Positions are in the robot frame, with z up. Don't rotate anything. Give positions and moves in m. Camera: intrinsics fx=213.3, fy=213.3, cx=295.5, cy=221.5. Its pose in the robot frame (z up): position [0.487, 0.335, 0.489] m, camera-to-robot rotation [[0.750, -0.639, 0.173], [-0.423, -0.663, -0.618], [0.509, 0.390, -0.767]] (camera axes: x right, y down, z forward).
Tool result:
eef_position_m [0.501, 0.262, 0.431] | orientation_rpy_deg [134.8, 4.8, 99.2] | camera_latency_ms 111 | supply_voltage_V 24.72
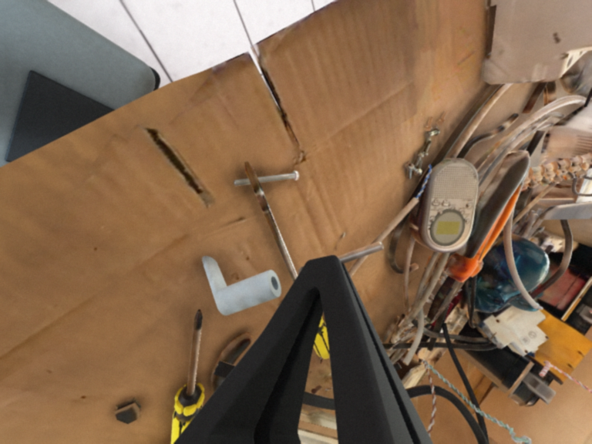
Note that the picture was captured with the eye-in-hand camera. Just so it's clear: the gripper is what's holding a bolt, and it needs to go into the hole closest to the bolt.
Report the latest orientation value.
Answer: [134.8, 4.8, 99.2]
